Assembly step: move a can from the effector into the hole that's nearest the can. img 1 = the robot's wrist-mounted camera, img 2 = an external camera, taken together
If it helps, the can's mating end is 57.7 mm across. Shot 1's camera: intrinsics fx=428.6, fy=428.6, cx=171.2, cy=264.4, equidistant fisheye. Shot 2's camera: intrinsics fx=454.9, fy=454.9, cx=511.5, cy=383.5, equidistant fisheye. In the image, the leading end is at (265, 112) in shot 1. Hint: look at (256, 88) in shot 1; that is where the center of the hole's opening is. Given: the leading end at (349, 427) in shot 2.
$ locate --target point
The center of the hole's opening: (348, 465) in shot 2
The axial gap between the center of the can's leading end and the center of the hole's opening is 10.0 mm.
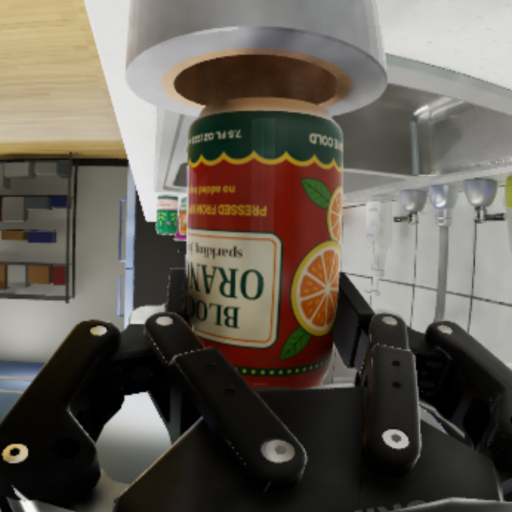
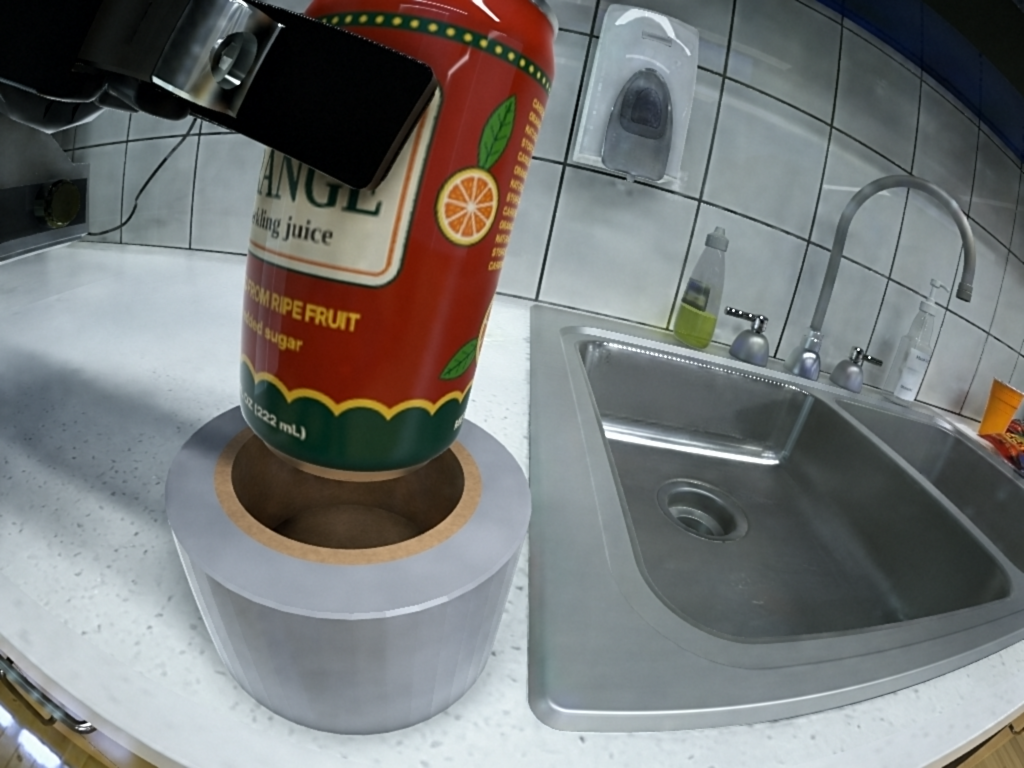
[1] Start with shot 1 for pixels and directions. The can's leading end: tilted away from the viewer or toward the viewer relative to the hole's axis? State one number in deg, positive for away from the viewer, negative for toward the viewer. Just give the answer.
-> -4

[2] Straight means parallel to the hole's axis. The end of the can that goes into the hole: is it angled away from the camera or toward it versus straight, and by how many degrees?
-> Toward the camera, 4°

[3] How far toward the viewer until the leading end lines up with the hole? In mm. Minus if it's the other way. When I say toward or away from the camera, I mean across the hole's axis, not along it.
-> -0.2
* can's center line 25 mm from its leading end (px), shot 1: (265, 178)
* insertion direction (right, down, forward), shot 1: [0.03, -1.00, -0.06]
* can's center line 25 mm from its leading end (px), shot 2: (360, 336)
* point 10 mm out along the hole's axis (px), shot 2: (348, 433)
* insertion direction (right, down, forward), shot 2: [-0.19, 0.91, 0.37]
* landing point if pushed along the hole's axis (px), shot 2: (348, 458)
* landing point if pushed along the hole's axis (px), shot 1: (264, 88)

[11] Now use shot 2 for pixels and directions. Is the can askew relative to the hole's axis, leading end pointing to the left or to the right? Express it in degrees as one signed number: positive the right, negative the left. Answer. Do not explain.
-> -4

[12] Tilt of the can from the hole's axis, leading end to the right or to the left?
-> left

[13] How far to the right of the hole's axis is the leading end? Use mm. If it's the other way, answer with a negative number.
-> 0.1
